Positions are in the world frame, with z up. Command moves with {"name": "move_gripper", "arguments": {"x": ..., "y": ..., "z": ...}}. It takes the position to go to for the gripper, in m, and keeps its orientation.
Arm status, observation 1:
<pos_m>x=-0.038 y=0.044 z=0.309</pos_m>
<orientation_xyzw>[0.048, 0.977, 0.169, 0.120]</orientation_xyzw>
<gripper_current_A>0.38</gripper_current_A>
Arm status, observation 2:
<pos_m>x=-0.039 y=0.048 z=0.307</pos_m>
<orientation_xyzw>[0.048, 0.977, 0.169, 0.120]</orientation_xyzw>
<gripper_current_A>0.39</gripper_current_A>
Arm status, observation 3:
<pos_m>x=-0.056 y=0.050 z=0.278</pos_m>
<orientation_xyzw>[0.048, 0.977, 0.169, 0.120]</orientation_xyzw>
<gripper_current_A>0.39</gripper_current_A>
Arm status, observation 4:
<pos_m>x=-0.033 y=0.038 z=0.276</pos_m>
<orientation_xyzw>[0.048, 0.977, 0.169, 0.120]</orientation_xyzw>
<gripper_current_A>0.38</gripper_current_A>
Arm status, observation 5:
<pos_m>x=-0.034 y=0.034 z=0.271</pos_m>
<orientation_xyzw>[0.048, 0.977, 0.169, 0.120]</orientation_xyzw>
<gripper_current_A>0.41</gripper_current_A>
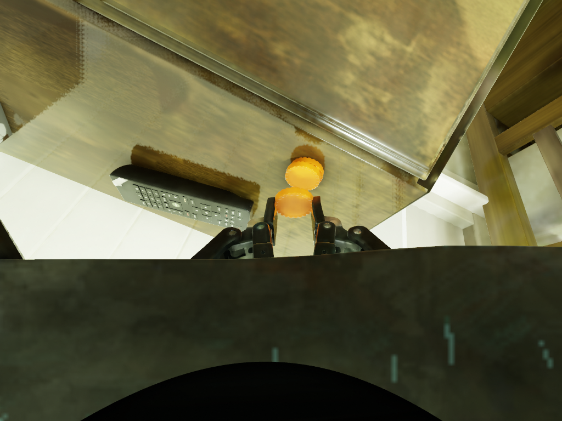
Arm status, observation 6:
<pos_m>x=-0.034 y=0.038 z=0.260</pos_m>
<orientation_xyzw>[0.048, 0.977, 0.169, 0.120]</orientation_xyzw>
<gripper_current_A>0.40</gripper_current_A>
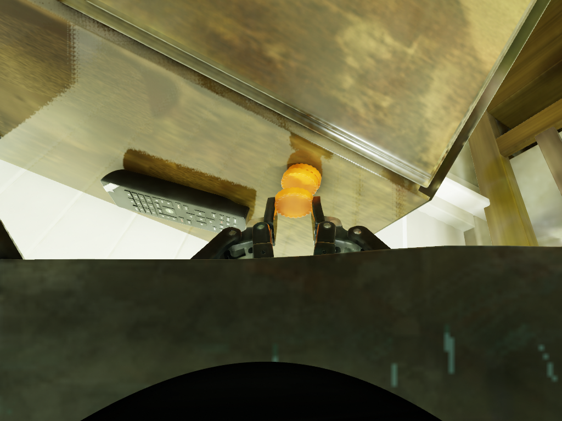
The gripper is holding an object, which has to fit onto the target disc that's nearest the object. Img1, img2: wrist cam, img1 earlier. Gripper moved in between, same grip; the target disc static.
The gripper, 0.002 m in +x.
{"name": "move_gripper", "arguments": {"x": -0.032, "y": 0.038, "z": 0.260}}
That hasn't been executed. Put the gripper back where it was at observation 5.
{"name": "move_gripper", "arguments": {"x": -0.034, "y": 0.034, "z": 0.271}}
